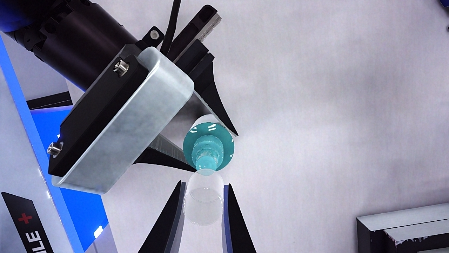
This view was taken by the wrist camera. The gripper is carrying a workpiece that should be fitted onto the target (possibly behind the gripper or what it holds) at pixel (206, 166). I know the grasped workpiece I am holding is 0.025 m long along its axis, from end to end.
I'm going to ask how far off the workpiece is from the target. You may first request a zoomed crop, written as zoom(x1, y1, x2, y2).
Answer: zoom(160, 120, 260, 220)
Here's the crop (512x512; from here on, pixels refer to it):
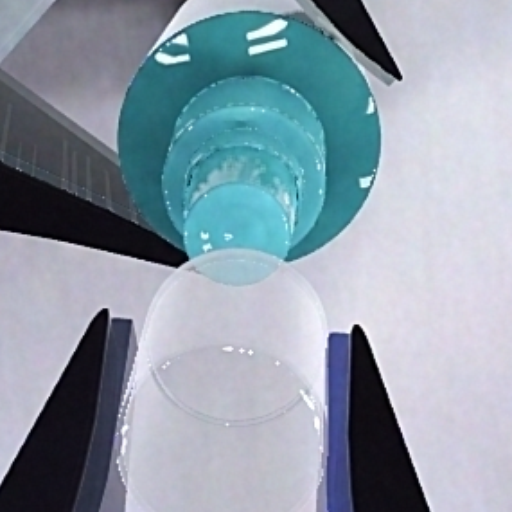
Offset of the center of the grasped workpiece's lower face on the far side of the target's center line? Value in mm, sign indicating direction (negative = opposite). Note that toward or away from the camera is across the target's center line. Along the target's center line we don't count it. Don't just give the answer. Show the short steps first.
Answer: Leading end at (236, 337), target at (237, 236)
Gap along the axis ≈ 24.8 mm
Pushed straight on, it lands at (247, 255)
Its miss has a component of 17.6 px to the far side
Scale that way ≈ 7.16 px/mm
Offset = 17.6 / 7.16 = 2.5 mm
Answer: 2.5
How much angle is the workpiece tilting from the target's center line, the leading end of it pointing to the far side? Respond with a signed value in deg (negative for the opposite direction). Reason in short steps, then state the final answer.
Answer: If it were straight, the workpiece would be seen about 25° from end-on
It's seen about 22° from end-on
Its tail end leans 25 - 22 = 3° to the near side, so its leading end points to the far side
Answer: 3
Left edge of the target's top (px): (182, 228)
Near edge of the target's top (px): (244, 183)
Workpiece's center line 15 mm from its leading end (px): (228, 396)
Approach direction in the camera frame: [-0.03, -0.17, 0.99]
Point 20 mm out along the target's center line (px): (227, 297)
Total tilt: 3°
